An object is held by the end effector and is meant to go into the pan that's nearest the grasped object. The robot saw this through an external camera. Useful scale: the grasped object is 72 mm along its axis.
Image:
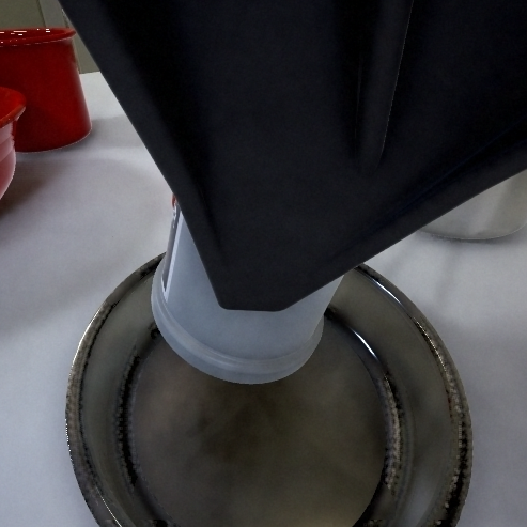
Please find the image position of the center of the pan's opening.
(258, 341)
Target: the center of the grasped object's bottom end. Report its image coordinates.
(235, 303)
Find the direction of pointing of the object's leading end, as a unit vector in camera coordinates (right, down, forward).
[-0.19, 0.78, 0.60]
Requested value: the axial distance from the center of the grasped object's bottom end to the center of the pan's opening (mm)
6.3 mm
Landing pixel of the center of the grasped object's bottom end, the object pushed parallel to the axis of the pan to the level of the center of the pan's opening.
(235, 318)
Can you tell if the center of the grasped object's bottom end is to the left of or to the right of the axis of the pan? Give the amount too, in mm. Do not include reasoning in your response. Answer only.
left, 6.7 mm
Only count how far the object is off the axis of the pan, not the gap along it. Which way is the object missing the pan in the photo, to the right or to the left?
It's missing it to the left.
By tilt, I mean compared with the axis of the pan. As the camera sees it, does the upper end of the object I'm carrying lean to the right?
Yes
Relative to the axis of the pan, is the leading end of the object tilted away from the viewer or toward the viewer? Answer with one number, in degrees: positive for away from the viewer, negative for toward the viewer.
+1.9
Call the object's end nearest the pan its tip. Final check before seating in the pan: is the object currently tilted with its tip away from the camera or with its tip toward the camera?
It is tilted with its tip 1.9° away from the camera.
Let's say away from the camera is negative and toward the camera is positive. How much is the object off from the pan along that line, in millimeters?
-7.2 mm
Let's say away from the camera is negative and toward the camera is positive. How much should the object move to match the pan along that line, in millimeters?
+7.2 mm
